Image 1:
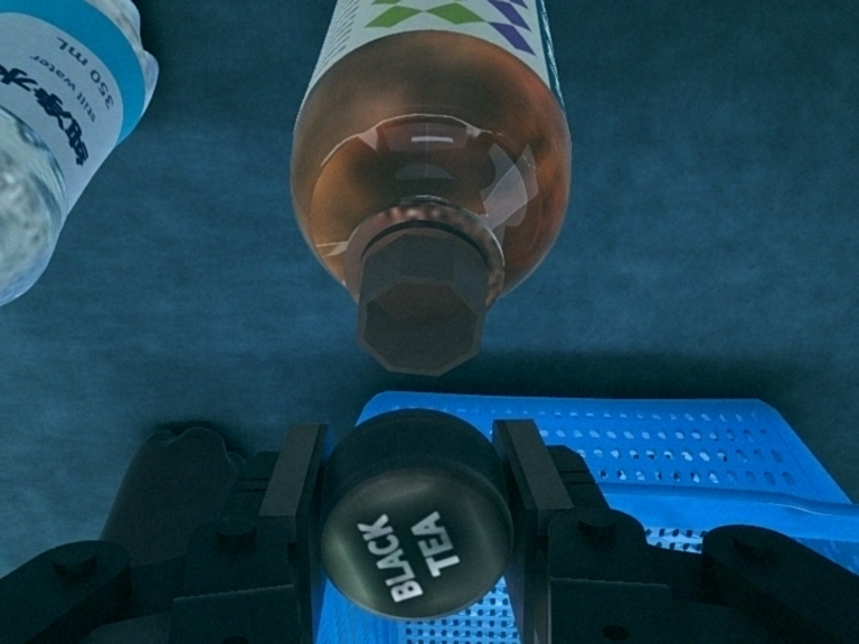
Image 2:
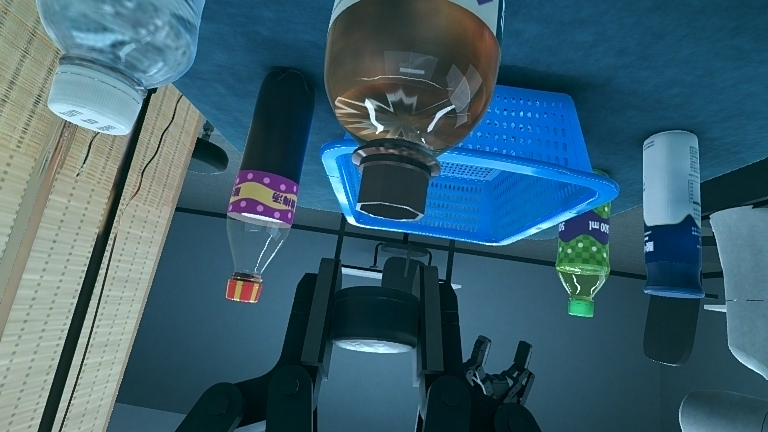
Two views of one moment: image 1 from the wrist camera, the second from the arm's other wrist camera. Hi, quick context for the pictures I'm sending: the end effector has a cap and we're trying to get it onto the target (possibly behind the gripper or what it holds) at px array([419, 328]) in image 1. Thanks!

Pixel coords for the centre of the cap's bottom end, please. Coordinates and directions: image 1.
(413, 486)
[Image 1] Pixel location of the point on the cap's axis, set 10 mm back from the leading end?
(415, 524)
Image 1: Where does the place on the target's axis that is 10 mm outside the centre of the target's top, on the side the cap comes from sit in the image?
(416, 364)
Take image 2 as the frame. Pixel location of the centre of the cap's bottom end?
(376, 298)
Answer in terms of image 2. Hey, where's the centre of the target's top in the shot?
(388, 212)
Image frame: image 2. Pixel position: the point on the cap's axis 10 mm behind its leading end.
(374, 327)
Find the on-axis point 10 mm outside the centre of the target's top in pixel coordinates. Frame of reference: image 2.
(384, 240)
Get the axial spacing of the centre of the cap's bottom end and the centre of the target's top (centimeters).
3.0
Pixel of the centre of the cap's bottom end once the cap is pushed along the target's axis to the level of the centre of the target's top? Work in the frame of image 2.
(388, 218)
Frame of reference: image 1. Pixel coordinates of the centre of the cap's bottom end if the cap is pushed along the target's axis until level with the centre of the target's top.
(421, 366)
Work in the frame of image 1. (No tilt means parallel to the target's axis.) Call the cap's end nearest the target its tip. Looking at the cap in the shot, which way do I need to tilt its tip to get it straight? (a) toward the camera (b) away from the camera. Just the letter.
a
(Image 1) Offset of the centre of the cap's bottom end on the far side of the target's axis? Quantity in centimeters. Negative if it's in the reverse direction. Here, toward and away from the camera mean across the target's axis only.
+0.9
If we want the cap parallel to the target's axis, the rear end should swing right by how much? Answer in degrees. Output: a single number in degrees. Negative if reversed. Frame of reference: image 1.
-3
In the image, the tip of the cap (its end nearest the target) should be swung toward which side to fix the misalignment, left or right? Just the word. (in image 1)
right
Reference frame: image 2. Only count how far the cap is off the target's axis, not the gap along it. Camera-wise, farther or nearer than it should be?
Farther
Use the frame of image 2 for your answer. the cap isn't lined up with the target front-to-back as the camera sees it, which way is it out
back, away from the camera
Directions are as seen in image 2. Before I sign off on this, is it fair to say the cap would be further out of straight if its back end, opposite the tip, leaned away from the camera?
No
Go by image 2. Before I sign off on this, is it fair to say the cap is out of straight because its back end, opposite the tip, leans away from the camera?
No
